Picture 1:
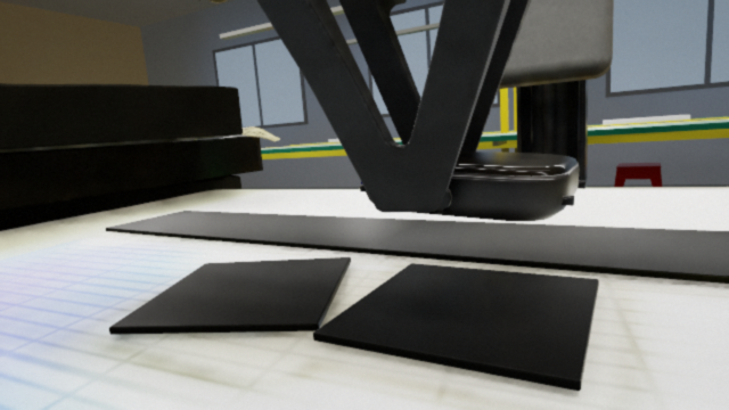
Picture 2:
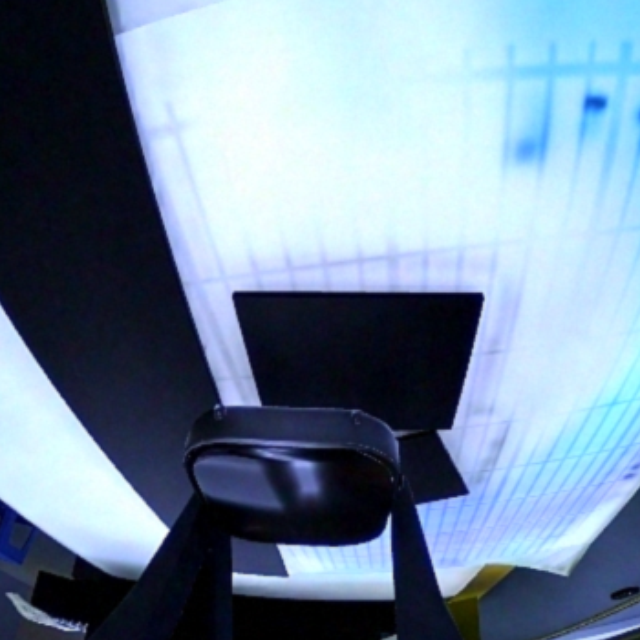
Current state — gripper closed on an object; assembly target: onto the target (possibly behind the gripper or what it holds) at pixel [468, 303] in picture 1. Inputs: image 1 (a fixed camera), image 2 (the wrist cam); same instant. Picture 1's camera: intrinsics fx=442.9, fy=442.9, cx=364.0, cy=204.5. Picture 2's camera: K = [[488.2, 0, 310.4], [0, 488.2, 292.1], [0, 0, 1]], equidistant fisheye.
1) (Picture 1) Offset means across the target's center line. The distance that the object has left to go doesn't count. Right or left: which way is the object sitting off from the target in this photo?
right
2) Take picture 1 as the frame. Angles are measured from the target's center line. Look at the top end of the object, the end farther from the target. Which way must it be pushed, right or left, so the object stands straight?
Left
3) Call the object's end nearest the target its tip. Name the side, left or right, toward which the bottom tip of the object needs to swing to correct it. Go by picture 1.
right
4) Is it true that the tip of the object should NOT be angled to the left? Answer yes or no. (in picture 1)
yes
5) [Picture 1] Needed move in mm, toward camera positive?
14.1 mm
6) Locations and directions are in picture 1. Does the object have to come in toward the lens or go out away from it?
in
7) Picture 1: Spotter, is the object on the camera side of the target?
No
